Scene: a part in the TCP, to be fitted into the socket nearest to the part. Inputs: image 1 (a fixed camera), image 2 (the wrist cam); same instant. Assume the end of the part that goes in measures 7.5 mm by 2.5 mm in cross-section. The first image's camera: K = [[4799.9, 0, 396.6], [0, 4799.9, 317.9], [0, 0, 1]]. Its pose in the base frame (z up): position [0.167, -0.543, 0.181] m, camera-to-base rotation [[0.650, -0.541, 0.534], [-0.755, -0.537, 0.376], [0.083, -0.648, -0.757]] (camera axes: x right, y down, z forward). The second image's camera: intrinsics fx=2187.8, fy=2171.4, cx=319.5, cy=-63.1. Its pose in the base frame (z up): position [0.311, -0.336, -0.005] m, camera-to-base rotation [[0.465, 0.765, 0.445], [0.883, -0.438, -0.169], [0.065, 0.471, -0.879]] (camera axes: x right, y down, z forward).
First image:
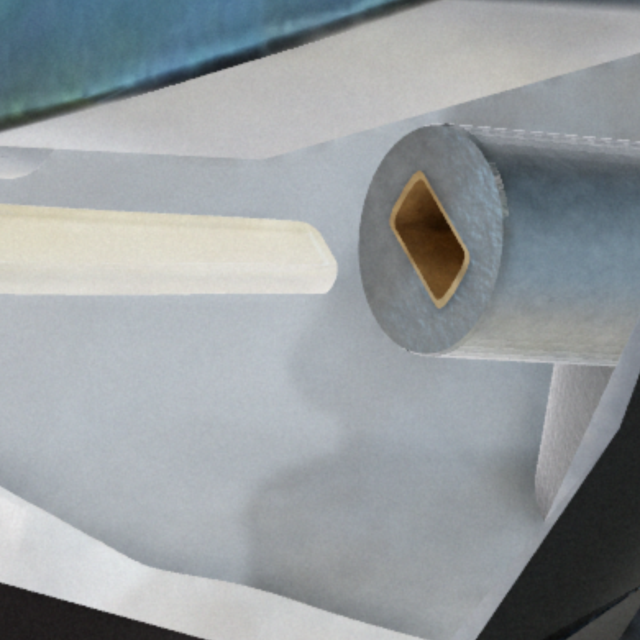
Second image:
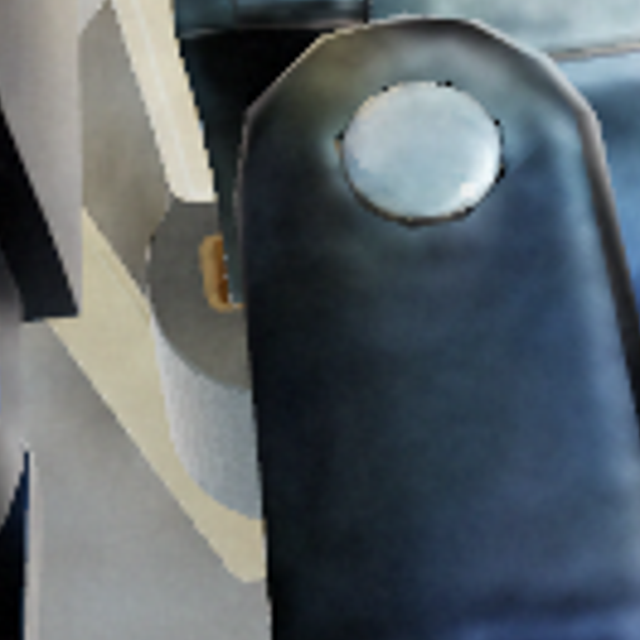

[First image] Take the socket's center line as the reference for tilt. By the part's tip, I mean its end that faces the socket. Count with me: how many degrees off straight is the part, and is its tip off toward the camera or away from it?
2 degrees, away from the camera.

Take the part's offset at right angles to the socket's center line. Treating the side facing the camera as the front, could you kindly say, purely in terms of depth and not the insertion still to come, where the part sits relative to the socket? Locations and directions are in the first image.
In front of it

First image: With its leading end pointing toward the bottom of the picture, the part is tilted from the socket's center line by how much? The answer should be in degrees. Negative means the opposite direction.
-1

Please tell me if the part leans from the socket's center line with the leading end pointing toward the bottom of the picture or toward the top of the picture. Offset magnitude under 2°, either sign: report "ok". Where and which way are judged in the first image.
ok

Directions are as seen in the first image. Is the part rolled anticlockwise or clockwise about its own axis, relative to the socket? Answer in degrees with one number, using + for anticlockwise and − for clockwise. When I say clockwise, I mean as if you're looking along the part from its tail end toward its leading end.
0
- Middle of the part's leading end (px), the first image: [323, 258]
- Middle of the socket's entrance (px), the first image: [429, 239]
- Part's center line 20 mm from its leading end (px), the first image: [141, 249]
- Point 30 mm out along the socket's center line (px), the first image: [158, 219]
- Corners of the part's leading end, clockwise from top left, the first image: [313, 219], [347, 276], [334, 296], [300, 239]
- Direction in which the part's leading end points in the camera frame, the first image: [0.76, 0.03, 0.65]
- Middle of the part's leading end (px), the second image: [219, 186]
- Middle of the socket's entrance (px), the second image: [281, 268]
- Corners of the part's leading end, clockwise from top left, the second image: [170, 176], [267, 167], [269, 197], [171, 206]
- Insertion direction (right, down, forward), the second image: [0.01, 0.58, 0.81]
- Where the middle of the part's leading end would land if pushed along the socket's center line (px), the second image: [229, 278]
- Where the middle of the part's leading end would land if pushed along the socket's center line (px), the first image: [450, 266]
